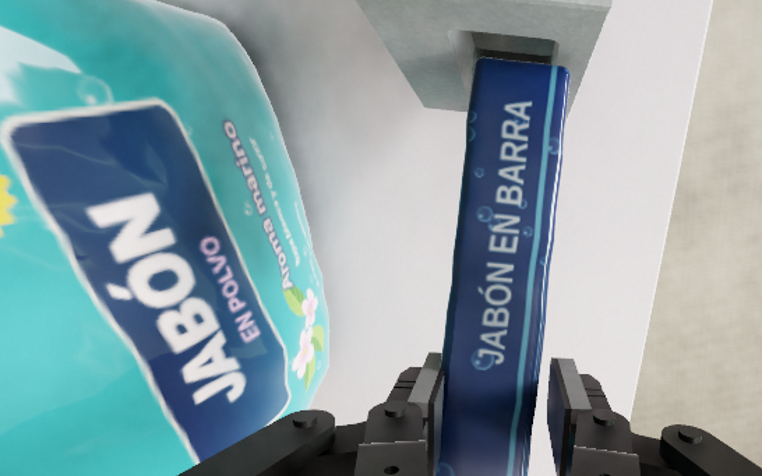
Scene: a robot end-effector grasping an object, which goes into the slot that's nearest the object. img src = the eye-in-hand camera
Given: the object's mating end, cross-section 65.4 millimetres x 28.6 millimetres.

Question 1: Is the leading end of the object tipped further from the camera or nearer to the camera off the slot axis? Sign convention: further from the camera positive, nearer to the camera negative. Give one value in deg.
6
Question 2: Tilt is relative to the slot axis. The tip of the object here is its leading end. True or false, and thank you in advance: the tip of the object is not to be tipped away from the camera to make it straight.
True
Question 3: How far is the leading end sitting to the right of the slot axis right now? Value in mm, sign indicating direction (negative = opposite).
5.4
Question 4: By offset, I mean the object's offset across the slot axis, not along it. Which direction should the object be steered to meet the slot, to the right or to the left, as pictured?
It should be steered to the left.
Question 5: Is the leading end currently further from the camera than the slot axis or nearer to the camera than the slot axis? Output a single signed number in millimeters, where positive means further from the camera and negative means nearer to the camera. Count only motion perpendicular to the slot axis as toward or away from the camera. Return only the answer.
7.4
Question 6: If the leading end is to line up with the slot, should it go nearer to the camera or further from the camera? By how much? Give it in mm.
7.4 mm nearer
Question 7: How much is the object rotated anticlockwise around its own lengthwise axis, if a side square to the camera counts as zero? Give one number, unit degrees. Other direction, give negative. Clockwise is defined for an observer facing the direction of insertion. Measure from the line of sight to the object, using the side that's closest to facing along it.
0
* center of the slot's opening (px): [506, 77]
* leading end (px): [520, 101]
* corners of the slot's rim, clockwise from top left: [445, 28], [561, 40], [546, 110], [469, 102]
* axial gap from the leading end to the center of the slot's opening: 5.0 mm
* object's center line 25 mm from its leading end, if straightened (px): [512, 175]
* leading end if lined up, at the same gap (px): [504, 93]
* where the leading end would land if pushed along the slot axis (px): [521, 86]
